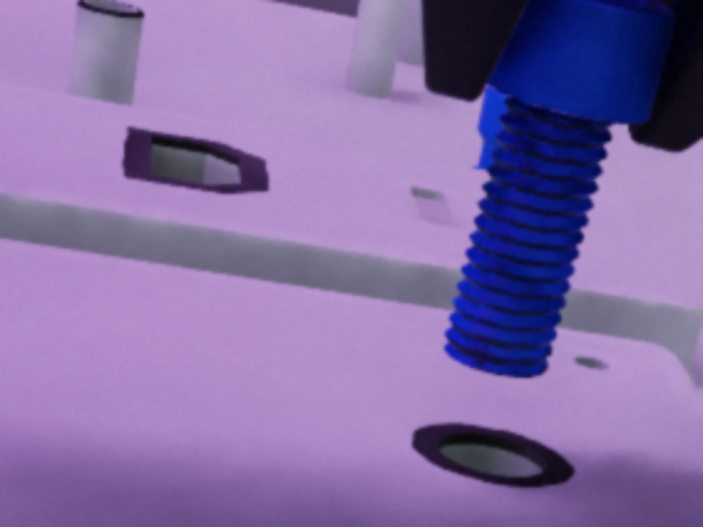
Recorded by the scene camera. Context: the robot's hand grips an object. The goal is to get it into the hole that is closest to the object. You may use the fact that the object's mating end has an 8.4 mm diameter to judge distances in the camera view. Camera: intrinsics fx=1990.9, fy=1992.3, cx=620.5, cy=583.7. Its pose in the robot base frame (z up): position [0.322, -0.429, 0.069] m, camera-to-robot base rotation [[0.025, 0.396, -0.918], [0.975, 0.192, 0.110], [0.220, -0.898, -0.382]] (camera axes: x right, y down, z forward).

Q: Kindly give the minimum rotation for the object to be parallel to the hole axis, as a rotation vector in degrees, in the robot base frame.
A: [2, 1, 0]
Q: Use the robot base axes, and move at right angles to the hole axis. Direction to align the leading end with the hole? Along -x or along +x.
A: -x
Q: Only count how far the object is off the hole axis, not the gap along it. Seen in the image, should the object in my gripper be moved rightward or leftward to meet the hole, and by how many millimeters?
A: Rightward, 1.3 mm
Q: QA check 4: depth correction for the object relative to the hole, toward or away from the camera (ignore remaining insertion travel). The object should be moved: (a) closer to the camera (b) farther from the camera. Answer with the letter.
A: b
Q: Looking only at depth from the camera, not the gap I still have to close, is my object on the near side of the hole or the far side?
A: It's on the near side.
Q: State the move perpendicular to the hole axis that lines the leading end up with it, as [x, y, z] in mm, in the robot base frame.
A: [-2.5, 1.4, 0.0]
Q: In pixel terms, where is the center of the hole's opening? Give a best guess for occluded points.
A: [492, 454]
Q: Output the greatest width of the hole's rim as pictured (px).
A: 111 px
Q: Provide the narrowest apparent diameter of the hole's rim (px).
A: 37 px
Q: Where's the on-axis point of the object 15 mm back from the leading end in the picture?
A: [540, 167]
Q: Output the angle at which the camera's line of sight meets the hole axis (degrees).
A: 70°
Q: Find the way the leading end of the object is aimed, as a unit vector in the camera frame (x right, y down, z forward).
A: [-0.25, 0.90, 0.37]
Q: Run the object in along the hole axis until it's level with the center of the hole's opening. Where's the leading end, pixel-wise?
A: [473, 462]
